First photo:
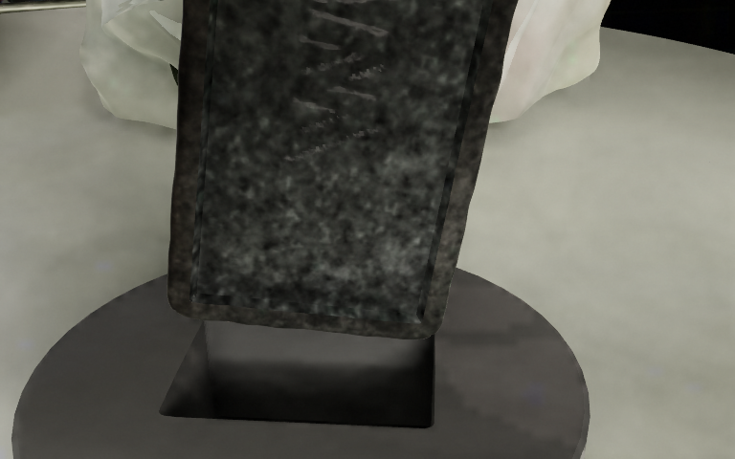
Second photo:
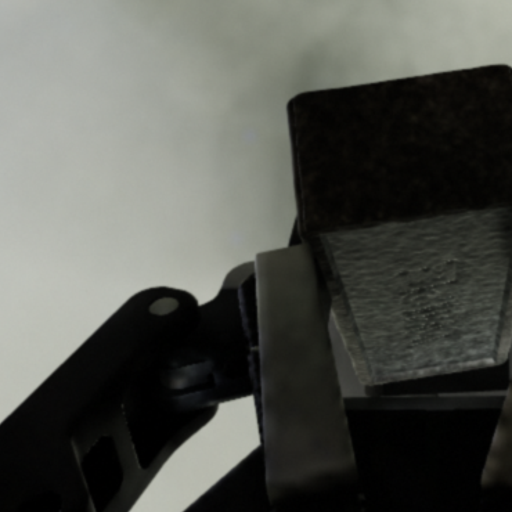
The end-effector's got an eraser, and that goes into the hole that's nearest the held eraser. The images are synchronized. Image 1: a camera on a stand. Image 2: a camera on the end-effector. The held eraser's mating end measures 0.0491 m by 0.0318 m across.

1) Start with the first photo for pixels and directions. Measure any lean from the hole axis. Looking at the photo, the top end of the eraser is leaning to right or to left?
right

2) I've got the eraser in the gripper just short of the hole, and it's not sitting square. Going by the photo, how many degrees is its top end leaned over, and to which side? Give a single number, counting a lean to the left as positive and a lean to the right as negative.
-9°

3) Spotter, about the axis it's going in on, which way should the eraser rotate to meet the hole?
Clockwise

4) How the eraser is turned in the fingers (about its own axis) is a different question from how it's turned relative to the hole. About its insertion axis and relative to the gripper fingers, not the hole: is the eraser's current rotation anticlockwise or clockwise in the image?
anticlockwise

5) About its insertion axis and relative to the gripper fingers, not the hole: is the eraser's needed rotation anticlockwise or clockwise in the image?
clockwise

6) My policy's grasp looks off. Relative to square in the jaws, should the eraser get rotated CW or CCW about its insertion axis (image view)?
CW
